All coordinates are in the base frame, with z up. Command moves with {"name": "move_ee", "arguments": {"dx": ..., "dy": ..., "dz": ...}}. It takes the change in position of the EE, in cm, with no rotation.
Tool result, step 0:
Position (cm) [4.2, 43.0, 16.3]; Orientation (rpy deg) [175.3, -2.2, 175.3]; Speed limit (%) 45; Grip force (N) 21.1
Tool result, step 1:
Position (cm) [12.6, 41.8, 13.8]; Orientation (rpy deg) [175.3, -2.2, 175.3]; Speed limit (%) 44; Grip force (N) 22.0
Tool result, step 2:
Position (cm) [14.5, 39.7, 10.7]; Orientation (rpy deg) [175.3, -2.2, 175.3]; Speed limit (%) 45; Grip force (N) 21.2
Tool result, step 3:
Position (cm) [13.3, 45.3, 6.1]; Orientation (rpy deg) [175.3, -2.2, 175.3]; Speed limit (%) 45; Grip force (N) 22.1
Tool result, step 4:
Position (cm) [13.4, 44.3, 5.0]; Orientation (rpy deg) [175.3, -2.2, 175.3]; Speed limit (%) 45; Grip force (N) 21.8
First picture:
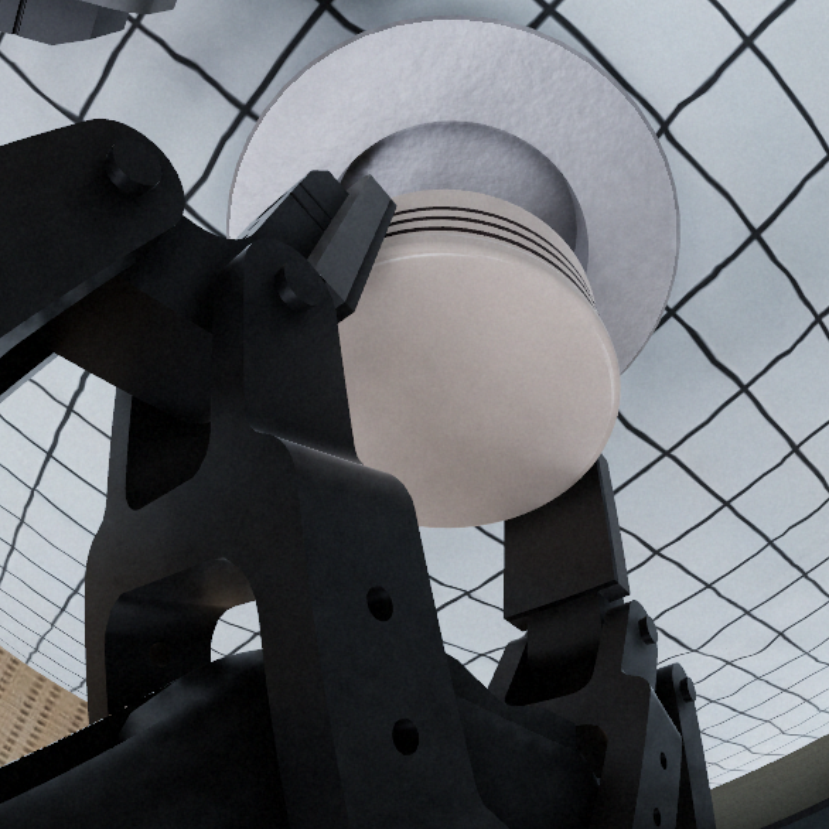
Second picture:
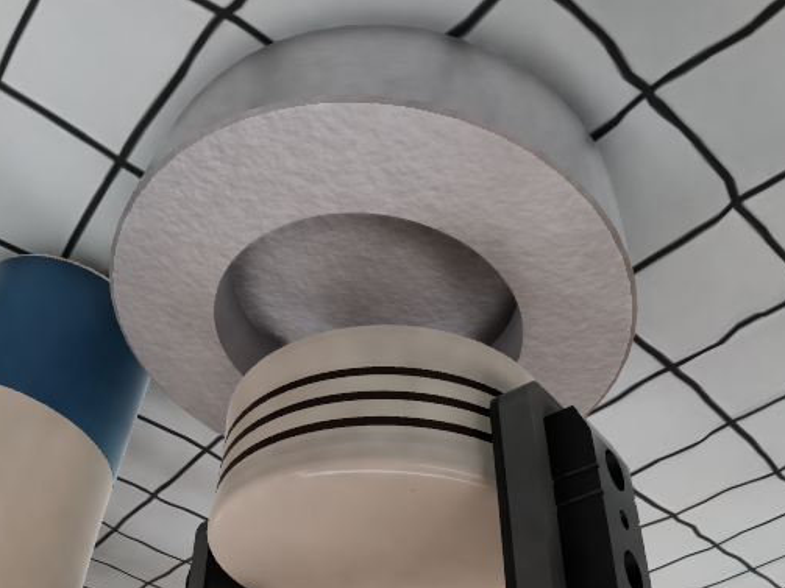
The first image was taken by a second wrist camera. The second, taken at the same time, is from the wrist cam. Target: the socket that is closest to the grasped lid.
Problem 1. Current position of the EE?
[13.4, 44.3, 5.0]
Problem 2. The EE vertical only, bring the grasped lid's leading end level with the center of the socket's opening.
{"name": "move_ee", "arguments": {"dx": 0.0, "dy": 0.0, "dz": -2.5}}
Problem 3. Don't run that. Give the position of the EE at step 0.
[4.2, 43.0, 16.3]
